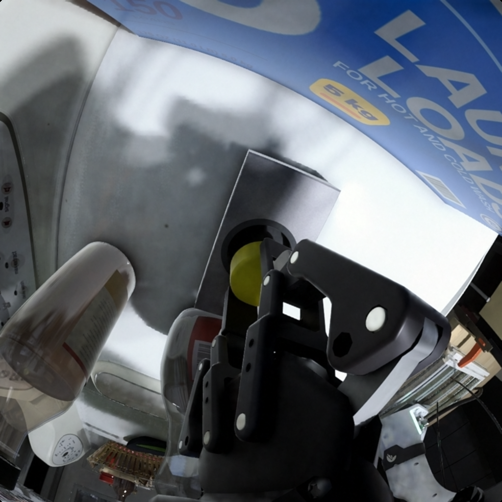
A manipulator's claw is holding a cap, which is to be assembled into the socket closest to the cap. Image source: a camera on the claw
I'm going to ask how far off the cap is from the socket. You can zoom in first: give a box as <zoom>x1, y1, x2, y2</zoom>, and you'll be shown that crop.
<zoom>210, 200, 340, 330</zoom>
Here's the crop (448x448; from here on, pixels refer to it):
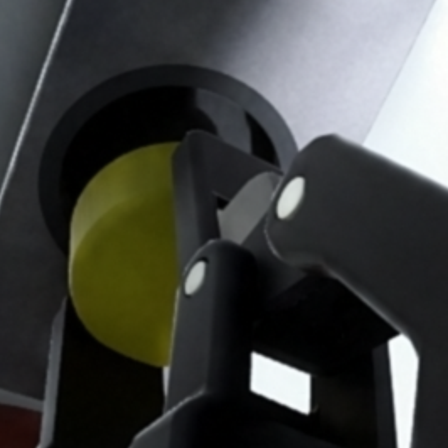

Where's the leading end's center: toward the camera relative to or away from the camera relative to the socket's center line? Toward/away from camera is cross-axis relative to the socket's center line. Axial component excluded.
away
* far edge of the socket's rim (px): (179, 283)
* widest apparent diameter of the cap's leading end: 205 px
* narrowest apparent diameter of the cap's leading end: 172 px
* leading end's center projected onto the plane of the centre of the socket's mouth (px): (172, 220)

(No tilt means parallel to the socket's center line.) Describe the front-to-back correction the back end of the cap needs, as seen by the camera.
Leaning toward the camera

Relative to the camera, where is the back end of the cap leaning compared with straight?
Away from the camera
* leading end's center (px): (174, 234)
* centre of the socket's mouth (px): (171, 191)
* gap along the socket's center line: 5 mm
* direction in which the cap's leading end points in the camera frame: [-0.03, -0.49, 0.87]

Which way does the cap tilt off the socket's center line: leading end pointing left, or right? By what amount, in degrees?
1° left
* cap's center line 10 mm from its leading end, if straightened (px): (176, 262)
